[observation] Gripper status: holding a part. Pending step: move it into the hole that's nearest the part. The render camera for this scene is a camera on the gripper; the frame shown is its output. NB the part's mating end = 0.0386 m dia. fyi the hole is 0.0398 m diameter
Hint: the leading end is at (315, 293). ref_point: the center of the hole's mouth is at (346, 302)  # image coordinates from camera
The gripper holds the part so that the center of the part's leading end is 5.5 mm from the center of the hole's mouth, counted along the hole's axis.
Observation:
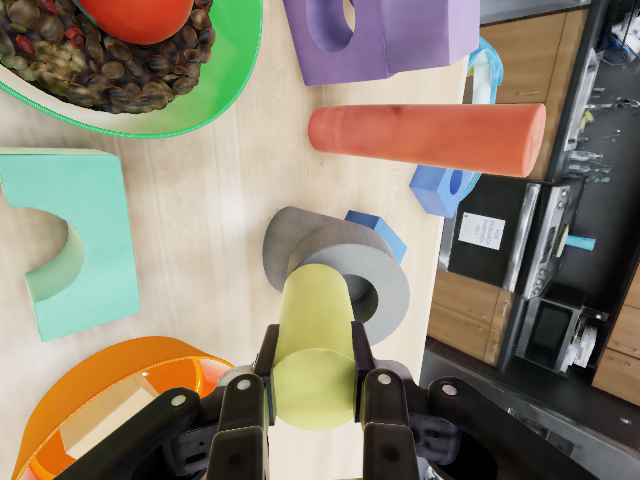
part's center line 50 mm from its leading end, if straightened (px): (316, 353)
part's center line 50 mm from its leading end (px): (315, 348)
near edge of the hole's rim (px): (344, 274)
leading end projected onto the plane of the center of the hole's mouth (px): (315, 288)

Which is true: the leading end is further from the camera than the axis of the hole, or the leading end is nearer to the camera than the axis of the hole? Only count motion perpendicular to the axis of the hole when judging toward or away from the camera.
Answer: nearer

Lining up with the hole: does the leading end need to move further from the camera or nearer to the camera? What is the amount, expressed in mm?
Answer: further, 12.2 mm
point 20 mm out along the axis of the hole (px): (350, 322)

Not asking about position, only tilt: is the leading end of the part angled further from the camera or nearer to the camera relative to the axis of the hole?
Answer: further
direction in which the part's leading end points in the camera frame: [-0.01, -0.34, 0.94]
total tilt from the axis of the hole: 3°
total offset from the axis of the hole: 21.9 mm
